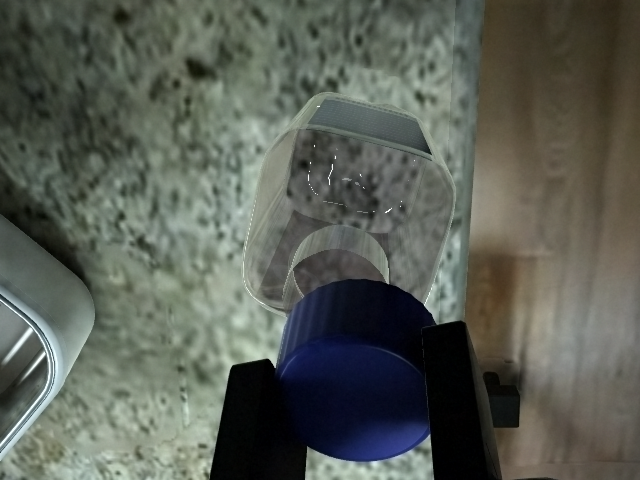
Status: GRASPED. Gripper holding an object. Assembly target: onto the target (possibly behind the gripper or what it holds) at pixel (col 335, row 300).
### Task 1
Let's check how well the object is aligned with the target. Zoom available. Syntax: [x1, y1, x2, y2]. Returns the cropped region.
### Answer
[200, 150, 490, 440]
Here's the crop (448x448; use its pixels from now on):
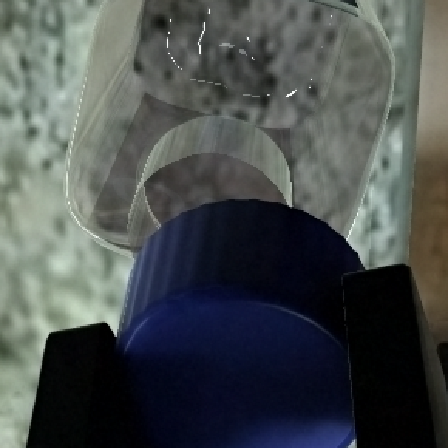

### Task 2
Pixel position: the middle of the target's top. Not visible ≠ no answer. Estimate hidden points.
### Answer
x=209, y=232

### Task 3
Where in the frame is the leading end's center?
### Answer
x=248, y=301

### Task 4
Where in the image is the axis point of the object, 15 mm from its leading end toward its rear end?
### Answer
x=242, y=384

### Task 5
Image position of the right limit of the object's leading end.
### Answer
x=371, y=315

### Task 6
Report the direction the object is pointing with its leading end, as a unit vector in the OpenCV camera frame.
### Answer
[0.10, -0.49, 0.86]

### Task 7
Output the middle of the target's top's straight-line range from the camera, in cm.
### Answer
15.9 cm

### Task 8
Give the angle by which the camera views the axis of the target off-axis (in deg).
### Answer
23.1 degrees

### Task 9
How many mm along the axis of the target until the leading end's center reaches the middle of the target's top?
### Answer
28 mm

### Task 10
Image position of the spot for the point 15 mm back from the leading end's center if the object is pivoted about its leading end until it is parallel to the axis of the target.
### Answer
x=246, y=361

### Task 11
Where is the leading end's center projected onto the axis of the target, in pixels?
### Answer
x=197, y=318

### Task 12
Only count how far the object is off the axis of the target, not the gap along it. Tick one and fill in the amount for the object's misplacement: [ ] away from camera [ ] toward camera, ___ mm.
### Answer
Toward camera, 3 mm

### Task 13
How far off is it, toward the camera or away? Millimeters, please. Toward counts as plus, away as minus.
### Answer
+3 mm

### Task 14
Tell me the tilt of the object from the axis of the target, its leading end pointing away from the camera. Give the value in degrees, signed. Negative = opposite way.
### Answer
-12.1

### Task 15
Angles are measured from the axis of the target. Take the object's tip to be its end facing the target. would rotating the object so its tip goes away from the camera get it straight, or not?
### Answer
yes

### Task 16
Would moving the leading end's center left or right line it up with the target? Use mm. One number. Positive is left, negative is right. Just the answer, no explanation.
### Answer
6

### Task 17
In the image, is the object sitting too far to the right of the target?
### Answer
Yes

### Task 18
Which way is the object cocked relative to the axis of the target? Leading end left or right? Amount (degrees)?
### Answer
right, 0.7 degrees
